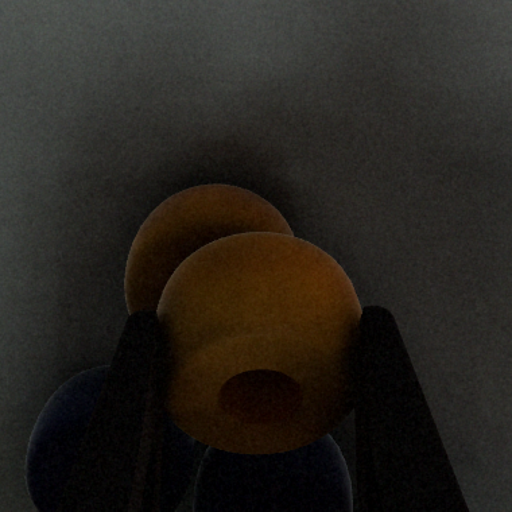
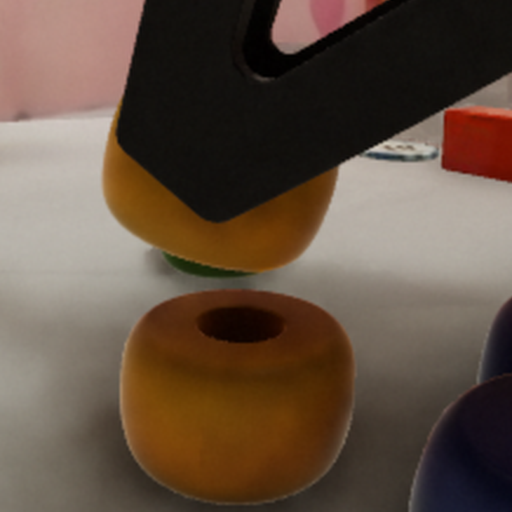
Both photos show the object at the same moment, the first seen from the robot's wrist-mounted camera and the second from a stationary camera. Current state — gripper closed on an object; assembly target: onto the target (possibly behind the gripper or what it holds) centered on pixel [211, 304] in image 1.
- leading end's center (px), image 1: (258, 293)
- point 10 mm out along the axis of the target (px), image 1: (206, 341)
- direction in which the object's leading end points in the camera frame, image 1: [-0.05, -0.56, 0.82]
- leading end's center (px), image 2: (200, 231)
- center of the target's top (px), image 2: (240, 322)
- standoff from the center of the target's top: 8.6 mm
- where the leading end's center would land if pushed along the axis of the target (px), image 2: (199, 294)
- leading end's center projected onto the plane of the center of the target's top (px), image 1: (259, 264)

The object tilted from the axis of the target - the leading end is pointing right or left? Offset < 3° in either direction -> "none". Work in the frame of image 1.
none

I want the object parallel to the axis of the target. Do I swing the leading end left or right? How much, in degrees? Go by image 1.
2° right

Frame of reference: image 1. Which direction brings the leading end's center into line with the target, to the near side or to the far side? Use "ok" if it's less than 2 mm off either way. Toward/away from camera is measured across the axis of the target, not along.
far side

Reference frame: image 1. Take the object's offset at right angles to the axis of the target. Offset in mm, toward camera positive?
7.5 mm

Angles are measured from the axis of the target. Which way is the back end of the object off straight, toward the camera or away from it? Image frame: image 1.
Away from the camera, by 15°.

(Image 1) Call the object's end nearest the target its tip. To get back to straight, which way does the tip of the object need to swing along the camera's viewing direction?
Away from the camera

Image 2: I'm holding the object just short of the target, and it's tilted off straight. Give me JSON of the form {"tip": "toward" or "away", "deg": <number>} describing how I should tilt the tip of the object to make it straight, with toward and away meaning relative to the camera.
{"tip": "toward", "deg": 2}
